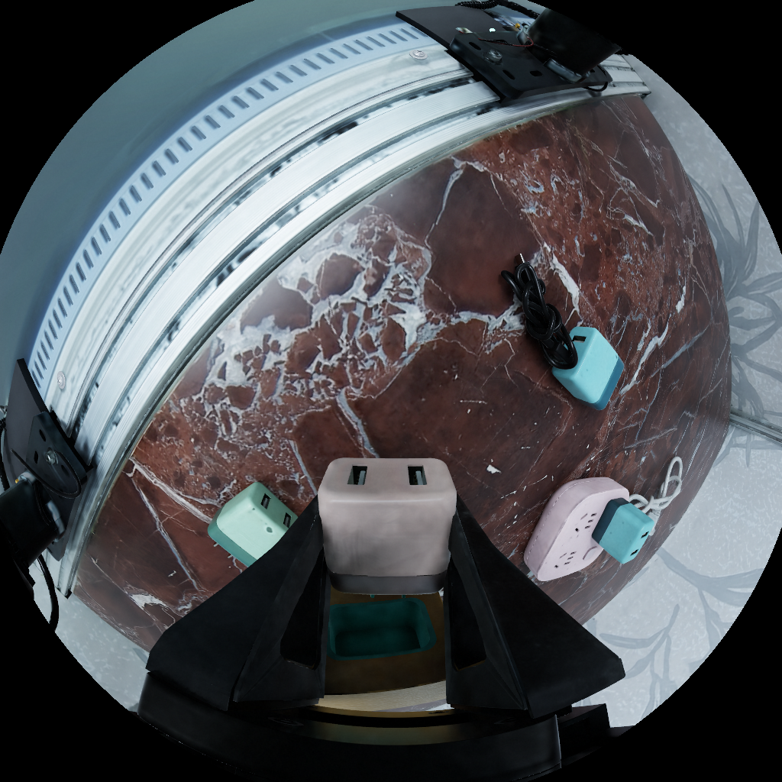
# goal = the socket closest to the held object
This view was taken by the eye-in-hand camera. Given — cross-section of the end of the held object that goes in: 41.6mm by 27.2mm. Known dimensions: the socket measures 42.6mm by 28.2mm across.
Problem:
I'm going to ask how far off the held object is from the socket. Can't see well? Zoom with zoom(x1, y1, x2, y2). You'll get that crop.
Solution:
zoom(230, 420, 560, 750)
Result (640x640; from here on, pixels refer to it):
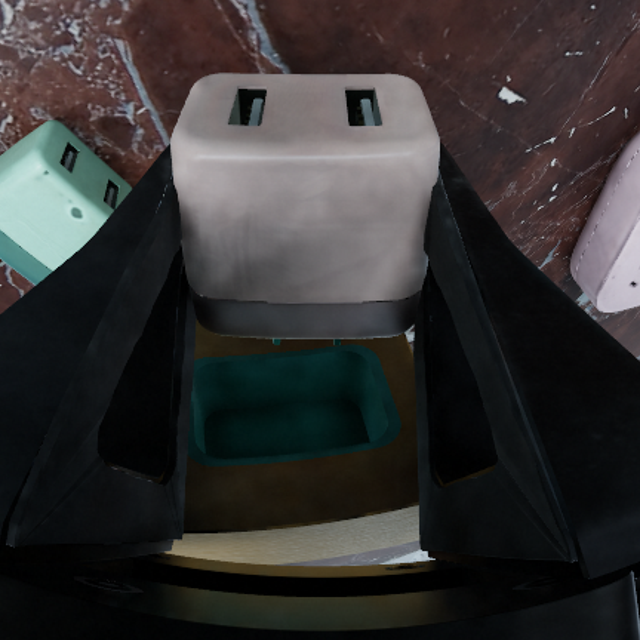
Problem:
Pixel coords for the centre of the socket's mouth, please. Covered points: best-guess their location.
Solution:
(287, 403)
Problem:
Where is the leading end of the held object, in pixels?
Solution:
(307, 337)
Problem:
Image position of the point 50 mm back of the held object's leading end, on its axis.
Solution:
(305, 161)
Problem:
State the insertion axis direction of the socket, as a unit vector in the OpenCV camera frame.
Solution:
[-0.03, 0.97, 0.23]
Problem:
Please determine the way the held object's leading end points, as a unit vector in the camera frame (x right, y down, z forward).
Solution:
[0.00, 0.97, 0.23]
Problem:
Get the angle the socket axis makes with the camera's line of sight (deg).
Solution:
29 degrees
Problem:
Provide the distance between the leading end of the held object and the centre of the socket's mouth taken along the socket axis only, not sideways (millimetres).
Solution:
19 mm
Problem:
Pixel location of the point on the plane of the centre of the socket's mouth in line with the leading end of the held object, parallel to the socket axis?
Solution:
(305, 379)
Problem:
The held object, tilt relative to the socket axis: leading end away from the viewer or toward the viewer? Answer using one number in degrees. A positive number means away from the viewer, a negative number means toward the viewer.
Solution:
0
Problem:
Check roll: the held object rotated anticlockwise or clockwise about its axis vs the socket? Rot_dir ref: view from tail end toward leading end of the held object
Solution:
clockwise
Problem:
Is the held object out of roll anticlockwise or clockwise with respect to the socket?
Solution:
clockwise
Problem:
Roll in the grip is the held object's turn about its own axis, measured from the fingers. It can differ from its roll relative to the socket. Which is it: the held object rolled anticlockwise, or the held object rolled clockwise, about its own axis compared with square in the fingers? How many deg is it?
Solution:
anticlockwise, 1 degree
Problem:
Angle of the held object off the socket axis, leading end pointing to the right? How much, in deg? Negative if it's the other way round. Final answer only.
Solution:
1
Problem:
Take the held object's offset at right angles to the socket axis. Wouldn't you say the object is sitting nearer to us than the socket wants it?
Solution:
No
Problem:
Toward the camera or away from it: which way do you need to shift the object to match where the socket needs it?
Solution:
Toward
